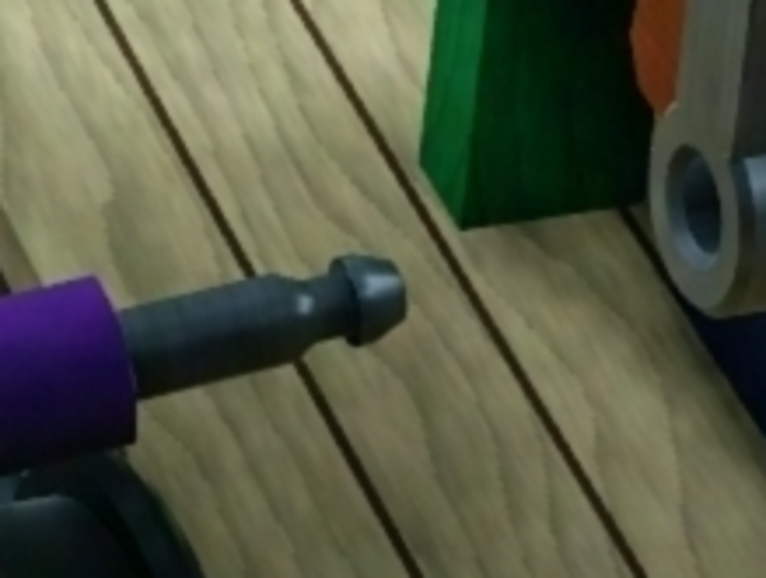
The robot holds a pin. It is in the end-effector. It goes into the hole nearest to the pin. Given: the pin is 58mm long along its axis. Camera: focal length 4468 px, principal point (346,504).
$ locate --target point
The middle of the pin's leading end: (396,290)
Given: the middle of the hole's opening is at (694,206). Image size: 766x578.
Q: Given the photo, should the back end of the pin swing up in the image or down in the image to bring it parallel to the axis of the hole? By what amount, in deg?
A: 4° up
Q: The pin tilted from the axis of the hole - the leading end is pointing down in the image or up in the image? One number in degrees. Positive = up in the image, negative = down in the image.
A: +4
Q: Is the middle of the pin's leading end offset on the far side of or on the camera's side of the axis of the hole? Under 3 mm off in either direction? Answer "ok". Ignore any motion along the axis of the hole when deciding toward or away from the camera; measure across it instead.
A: ok
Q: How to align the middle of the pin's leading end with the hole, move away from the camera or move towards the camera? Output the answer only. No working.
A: Towards
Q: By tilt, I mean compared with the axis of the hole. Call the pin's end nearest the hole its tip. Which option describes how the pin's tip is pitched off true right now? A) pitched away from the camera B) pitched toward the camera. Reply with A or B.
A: B
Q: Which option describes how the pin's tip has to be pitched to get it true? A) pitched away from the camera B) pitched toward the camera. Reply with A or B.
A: A
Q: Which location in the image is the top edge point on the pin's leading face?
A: (387,250)
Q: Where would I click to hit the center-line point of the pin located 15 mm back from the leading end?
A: (179,343)
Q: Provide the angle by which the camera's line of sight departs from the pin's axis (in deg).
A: 73
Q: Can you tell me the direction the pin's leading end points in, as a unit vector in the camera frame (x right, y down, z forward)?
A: [0.93, -0.24, 0.27]
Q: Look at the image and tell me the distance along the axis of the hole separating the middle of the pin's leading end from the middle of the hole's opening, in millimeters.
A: 20.9
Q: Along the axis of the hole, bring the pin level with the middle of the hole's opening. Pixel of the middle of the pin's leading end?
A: (685,241)
